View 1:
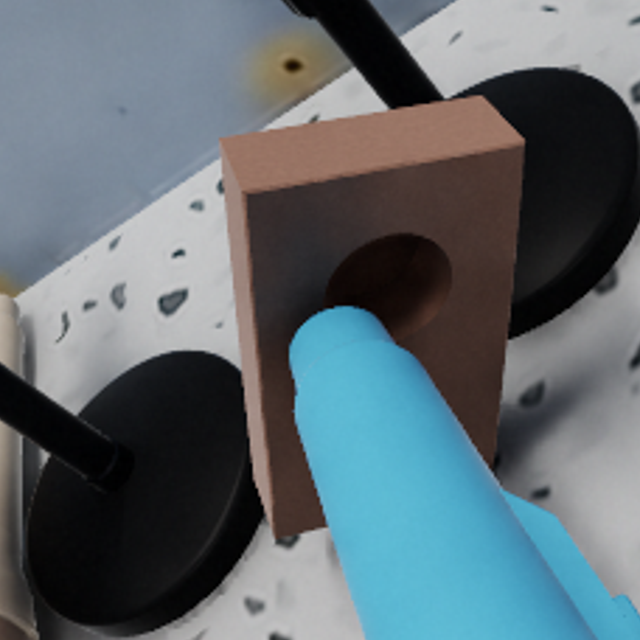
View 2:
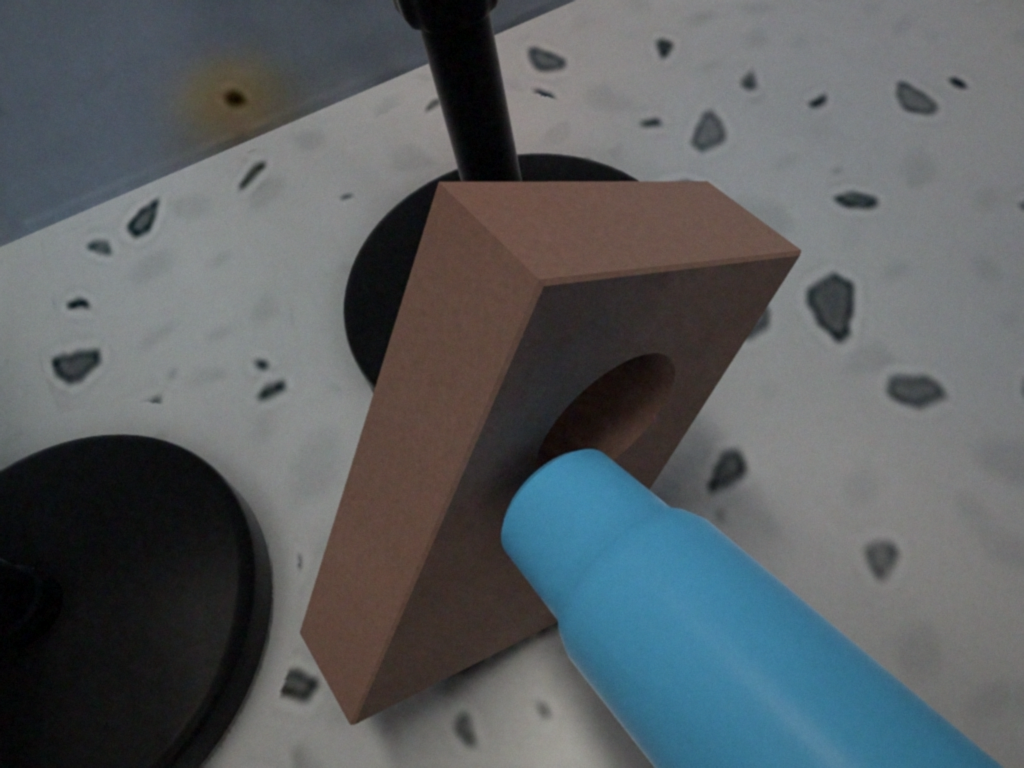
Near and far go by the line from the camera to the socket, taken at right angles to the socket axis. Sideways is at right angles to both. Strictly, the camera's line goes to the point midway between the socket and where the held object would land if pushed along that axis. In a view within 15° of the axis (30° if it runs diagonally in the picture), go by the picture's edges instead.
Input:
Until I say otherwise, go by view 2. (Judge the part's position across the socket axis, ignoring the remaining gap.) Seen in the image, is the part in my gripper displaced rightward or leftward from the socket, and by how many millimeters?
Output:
Leftward, 16 mm

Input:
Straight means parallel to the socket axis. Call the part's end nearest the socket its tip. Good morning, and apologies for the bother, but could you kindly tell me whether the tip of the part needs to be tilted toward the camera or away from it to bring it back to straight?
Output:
Toward

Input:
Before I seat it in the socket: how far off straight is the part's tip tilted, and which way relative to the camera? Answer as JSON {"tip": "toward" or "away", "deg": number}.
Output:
{"tip": "away", "deg": 8}

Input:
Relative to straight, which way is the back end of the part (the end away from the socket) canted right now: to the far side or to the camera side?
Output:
Camera side

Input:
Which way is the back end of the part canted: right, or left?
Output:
It's canted right.

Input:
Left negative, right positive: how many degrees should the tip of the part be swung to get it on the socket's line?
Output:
4°

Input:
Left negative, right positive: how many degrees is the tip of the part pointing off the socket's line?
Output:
-4°
